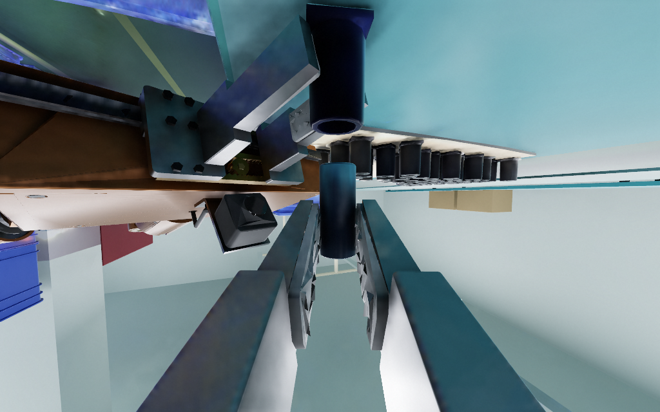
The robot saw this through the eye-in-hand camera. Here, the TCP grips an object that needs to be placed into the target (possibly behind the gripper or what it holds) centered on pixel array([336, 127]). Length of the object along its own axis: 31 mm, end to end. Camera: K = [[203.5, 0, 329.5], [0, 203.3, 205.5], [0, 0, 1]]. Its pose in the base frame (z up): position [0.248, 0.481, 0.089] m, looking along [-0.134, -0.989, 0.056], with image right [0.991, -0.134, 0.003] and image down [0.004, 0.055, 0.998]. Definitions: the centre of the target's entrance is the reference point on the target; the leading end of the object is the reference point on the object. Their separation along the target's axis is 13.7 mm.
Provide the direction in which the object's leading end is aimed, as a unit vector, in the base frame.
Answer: [0.00, -0.01, -1.00]

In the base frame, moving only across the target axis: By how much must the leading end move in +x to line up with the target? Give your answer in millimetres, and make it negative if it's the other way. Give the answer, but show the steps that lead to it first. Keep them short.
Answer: Move right ≈ -0.3 mm, along [1.00, -0.10, 0.00]
Move away from the camera ≈ 3.5 mm, along [-0.10, -1.00, 0.00]
x: -0.3 × 1.0 + 3.5 × -0.1 = -0.6 mm
Answer: -0.6

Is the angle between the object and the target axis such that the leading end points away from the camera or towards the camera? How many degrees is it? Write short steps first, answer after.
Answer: Leading end at [337, 165]
30 mm back along its center line: [337, 251]
If it were straight, that would be at [337, 251]
The difference has a component of 0.4 px towards the camera
At about 0.79 px/mm, that's 0.4 / 0.79 = 0.5 mm
Its rear end leans asin(0.5 / 30) = 1° that way, so its leading end points away from the camera
Answer: Away, 1°

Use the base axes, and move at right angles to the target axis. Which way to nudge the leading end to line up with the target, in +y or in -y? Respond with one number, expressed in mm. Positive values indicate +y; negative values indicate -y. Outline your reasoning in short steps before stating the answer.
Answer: Move right ≈ -0.3 mm, along [1.00, -0.10, 0.00]
Move away from the camera ≈ 3.5 mm, along [-0.10, -1.00, 0.00]
y: -0.3 × -0.1 + 3.5 × -1.0 = -3.5 mm
Answer: -3.5

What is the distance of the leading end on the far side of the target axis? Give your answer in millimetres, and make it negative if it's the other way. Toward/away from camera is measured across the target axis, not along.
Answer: -3.5

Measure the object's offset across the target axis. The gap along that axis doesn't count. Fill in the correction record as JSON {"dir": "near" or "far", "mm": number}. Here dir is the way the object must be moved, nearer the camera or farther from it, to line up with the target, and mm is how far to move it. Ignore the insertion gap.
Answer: {"dir": "far", "mm": 3.5}

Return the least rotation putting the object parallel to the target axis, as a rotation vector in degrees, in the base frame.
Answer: [1, 0, 0]

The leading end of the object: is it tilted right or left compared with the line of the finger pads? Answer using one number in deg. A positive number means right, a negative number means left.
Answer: 0

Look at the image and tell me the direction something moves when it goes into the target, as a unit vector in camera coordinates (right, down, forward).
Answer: [0.00, -1.00, -0.06]

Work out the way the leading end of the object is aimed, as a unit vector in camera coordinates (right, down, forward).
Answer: [0.00, -1.00, -0.04]

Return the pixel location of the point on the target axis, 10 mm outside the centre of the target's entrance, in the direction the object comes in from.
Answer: [336, 156]

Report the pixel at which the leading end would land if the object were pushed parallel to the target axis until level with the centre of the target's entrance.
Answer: [337, 124]
